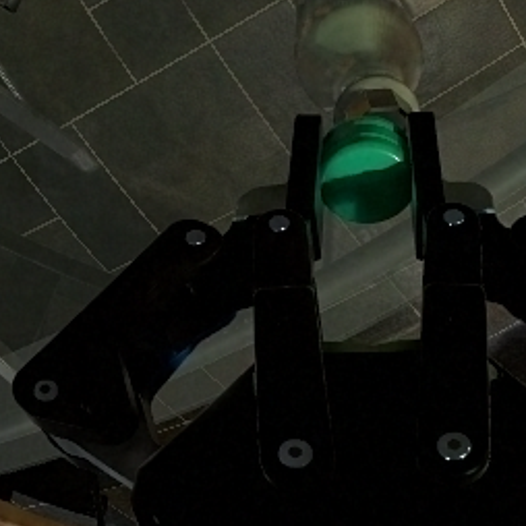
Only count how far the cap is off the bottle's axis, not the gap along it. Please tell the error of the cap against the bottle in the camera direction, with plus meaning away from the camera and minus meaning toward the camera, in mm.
+2 mm
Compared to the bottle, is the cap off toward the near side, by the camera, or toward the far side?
Toward the far side, 2 mm.
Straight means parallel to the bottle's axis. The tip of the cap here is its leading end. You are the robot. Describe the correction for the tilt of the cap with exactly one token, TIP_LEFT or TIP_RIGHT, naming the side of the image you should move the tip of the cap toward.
TIP_LEFT
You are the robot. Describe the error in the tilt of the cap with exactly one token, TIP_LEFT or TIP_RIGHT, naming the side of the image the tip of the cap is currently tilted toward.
TIP_RIGHT
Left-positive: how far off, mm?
6 mm
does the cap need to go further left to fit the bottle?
no
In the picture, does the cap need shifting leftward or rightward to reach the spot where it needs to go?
It needs shifting rightward.
